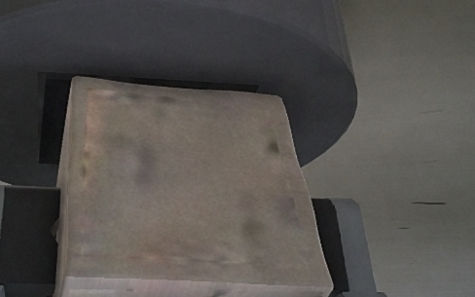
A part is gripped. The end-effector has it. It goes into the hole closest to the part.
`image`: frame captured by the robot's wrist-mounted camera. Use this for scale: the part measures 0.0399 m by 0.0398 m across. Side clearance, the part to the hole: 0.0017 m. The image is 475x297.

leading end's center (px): (159, 152)
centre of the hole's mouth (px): (137, 128)
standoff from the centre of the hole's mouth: 9.0 mm
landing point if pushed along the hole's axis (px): (159, 113)
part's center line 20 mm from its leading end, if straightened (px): (161, 250)

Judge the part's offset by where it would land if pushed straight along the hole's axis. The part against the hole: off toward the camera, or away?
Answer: toward the camera

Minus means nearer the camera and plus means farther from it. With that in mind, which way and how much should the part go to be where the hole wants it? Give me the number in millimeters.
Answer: +7.0 mm

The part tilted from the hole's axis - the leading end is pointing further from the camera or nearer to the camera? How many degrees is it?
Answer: 15° further

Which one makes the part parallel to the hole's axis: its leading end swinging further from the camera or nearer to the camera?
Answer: nearer

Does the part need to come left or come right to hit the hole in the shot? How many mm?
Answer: Left, 4.7 mm

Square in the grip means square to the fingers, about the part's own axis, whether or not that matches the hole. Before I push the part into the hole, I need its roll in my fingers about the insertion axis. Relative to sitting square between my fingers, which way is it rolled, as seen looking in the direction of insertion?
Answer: Clockwise

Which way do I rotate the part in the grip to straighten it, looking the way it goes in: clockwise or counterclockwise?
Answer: counterclockwise

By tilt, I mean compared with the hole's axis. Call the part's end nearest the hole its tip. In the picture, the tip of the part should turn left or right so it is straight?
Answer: right

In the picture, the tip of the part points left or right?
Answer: left

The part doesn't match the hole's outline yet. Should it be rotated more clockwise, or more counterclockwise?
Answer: It should be rotated more counterclockwise.

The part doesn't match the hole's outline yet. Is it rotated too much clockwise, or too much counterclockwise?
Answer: It's rotated too much clockwise.

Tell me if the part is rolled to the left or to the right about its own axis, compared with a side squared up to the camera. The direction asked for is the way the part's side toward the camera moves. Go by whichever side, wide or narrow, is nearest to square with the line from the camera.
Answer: right
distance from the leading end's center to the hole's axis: 8.4 mm
